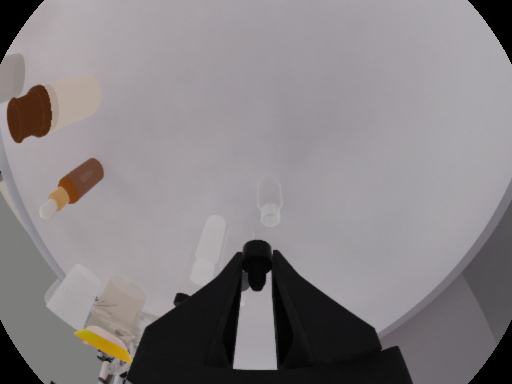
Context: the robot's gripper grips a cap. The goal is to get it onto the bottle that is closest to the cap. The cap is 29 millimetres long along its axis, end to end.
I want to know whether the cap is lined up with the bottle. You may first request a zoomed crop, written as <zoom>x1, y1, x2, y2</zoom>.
<zoom>210, 190, 340, 320</zoom>
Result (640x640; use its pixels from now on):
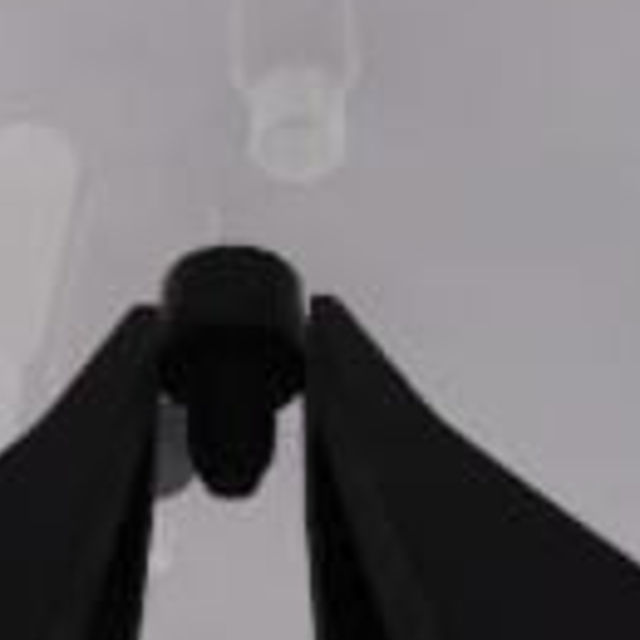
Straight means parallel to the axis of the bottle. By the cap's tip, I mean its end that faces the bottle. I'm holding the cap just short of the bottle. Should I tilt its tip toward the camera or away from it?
Toward the camera.
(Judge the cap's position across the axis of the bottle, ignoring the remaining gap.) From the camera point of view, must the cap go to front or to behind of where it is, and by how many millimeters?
To front, 7.2 mm
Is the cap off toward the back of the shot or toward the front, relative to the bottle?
Toward the back
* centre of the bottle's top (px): (297,145)
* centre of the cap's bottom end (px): (231,296)
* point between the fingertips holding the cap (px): (232,342)
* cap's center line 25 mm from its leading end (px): (228,455)
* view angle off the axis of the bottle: 40 degrees
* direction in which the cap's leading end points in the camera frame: [0.02, -0.48, 0.88]
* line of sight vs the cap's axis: 45 degrees
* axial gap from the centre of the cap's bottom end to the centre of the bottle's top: 0.0216 m
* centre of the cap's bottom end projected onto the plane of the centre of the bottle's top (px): (235,183)
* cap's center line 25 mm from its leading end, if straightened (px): (225,462)
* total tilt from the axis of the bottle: 3 degrees
